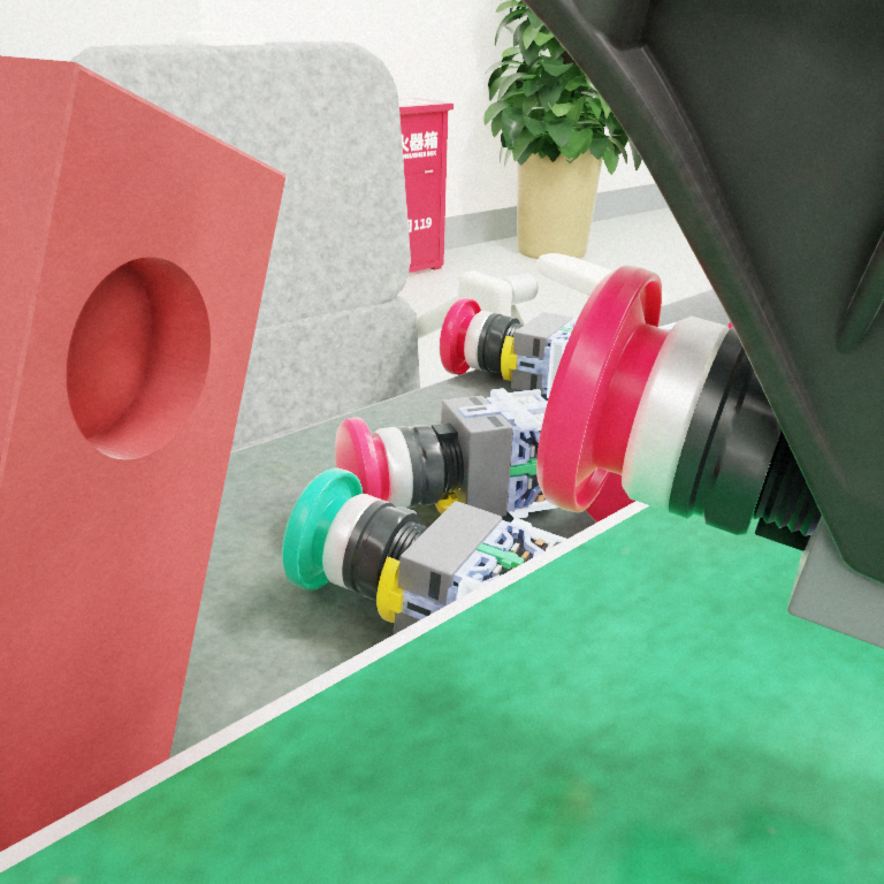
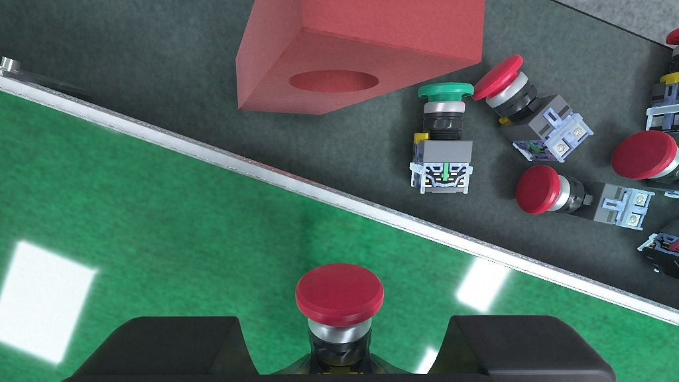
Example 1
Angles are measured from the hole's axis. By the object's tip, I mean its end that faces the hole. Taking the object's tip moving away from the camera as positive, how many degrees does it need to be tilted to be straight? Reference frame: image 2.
7°
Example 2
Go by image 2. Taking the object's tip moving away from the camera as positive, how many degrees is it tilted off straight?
-7°
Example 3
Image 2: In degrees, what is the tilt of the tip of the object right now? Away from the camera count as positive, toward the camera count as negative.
-7°
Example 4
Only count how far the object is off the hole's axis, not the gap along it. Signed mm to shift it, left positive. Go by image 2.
1.9 mm
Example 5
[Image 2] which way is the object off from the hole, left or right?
right
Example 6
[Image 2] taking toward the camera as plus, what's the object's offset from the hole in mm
+12.7 mm
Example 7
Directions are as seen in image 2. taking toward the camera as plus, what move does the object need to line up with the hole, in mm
-12.7 mm
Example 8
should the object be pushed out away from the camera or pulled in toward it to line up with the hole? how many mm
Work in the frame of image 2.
pushed out away from the camera, 12.7 mm
